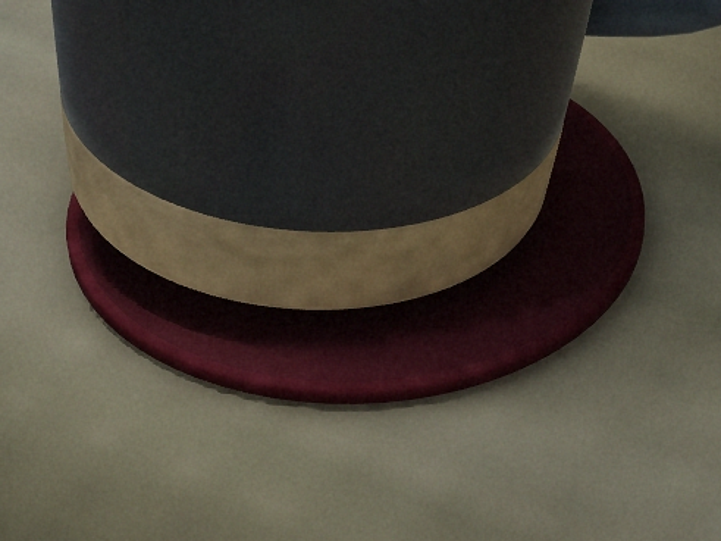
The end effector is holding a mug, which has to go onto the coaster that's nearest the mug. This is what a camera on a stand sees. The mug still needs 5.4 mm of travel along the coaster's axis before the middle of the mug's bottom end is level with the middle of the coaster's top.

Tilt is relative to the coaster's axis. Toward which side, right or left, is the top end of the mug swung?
right
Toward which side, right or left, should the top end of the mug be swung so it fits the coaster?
left
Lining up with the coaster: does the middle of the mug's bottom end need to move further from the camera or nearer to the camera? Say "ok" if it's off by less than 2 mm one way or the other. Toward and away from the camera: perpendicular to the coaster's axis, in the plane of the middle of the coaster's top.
ok
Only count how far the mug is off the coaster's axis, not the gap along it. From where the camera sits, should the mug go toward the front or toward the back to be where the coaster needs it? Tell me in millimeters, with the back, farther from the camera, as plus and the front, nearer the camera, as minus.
-1.6 mm
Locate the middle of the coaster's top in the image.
(358, 198)
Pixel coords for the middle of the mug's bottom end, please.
(310, 167)
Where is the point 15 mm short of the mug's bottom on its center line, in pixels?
(315, 85)
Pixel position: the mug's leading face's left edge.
(68, 160)
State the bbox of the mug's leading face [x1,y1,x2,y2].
[70, 45, 545, 314]
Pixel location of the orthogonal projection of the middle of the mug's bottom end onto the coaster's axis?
(357, 171)
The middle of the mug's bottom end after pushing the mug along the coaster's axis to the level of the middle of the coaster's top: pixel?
(312, 195)
